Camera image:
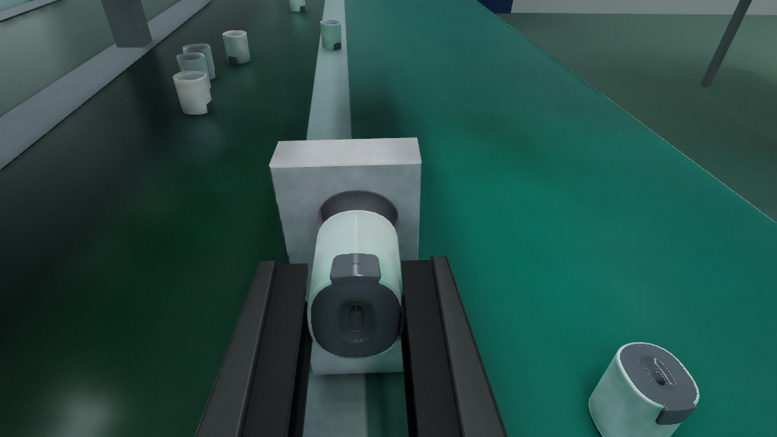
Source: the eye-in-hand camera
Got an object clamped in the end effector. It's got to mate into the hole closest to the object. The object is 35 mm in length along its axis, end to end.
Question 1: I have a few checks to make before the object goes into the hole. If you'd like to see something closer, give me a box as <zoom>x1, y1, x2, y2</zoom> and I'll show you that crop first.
<zoom>240, 130, 480, 370</zoom>
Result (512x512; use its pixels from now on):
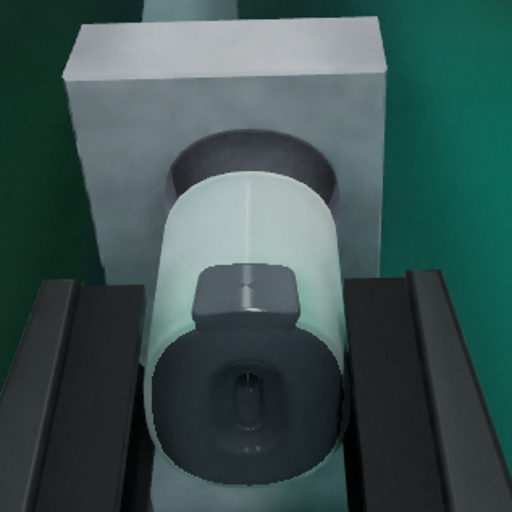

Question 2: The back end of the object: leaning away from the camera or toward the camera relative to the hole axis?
toward

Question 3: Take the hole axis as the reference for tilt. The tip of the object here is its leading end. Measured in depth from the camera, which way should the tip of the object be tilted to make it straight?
Toward the camera

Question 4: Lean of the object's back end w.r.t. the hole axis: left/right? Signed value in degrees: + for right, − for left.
1

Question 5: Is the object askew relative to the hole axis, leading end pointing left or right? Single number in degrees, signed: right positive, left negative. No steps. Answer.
-1

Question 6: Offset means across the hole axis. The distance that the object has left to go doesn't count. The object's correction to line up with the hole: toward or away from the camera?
Toward

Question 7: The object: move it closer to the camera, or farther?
Closer
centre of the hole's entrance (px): (252, 208)
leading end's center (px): (250, 254)
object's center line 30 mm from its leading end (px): (248, 380)
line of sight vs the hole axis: 38 degrees
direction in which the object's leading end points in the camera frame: [-0.05, -0.48, 0.88]

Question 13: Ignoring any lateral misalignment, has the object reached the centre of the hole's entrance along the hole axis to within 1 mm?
no
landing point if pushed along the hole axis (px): (252, 227)
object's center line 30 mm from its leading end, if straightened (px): (244, 404)
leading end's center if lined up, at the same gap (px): (251, 235)
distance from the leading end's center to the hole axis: 3.9 mm
